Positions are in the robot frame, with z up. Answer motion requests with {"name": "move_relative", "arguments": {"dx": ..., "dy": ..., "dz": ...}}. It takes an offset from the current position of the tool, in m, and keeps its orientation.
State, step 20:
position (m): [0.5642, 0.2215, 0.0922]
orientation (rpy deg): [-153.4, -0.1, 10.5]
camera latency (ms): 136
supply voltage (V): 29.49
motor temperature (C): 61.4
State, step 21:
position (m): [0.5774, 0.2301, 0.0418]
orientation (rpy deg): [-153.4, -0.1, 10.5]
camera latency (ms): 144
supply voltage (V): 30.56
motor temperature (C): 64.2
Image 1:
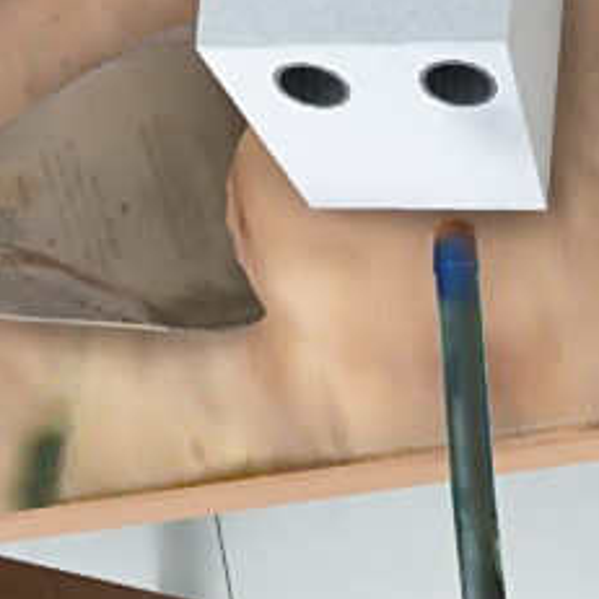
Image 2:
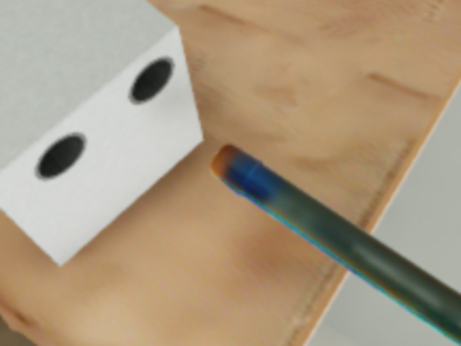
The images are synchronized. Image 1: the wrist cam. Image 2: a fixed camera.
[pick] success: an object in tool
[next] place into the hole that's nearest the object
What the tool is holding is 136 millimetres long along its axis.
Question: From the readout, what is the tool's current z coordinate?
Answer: 0.0418

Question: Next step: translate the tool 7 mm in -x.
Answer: {"name": "move_relative", "arguments": {"dx": -0.0070, "dy": 0.0000, "dz": 0.0000}}
